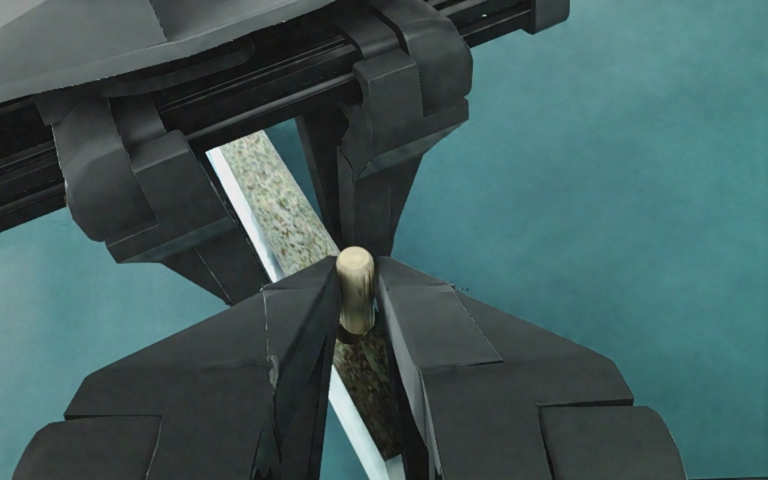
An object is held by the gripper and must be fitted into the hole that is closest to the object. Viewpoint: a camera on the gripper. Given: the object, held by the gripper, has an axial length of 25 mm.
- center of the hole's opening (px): (352, 330)
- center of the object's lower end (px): (358, 324)
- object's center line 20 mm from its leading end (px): (355, 270)
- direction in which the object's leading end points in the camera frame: [0.00, 0.66, 0.75]
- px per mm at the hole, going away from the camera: 3.2
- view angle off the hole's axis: 40°
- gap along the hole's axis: 1.4 mm
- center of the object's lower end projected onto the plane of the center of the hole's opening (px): (359, 327)

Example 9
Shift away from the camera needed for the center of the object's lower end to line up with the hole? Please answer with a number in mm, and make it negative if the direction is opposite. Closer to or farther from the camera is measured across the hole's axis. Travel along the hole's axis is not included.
-0.1

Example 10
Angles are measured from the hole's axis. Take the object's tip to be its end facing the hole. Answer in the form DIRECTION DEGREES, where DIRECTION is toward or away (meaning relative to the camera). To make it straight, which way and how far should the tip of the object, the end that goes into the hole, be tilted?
toward 6
